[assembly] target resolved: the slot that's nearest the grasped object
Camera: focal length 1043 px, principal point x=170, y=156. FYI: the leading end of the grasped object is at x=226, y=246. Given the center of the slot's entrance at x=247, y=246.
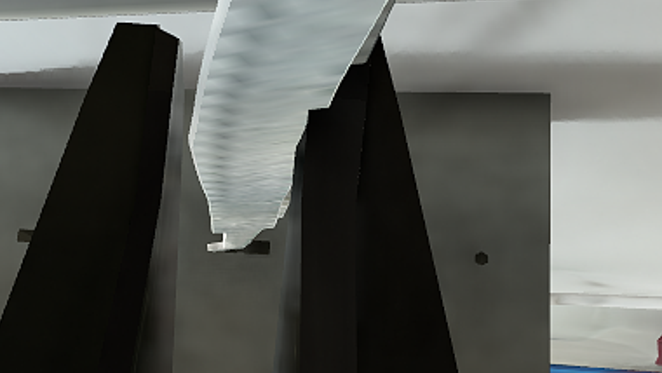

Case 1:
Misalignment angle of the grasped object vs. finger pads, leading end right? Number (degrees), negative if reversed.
-1
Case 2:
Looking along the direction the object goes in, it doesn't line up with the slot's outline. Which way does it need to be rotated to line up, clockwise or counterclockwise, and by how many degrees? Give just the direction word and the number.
clockwise 11
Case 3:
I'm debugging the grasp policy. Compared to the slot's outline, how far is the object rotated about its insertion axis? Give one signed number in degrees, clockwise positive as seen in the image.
-11°
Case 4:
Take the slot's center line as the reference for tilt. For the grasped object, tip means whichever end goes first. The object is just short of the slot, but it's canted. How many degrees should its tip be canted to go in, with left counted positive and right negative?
-12°
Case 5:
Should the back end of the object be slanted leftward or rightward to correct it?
It should be slanted leftward.
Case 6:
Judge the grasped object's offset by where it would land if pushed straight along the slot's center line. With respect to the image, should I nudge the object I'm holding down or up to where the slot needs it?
up
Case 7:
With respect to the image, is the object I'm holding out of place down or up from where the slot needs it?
down
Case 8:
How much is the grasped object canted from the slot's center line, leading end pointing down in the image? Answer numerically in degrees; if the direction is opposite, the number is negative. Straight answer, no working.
-7
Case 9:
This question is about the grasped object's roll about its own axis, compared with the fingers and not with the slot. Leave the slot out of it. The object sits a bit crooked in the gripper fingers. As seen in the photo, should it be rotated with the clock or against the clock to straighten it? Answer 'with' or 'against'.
with
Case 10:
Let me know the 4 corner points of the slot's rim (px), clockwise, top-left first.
x=225, y=238, x=270, y=241, x=269, y=254, x=223, y=252
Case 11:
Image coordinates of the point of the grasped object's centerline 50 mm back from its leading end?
x=233, y=209
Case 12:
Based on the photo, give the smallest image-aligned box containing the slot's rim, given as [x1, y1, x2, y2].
[223, 238, 270, 254]
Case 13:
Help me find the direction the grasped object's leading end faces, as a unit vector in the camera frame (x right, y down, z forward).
[0.04, 0.18, 0.98]
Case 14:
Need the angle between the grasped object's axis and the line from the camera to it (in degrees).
6°
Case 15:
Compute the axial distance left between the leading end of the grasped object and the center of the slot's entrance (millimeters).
6.3 mm
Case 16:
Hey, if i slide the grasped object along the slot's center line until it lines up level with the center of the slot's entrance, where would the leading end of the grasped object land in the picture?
x=233, y=253
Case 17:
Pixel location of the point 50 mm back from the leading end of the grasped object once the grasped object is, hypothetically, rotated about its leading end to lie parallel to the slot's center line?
x=150, y=169
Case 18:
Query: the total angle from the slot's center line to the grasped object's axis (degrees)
14°
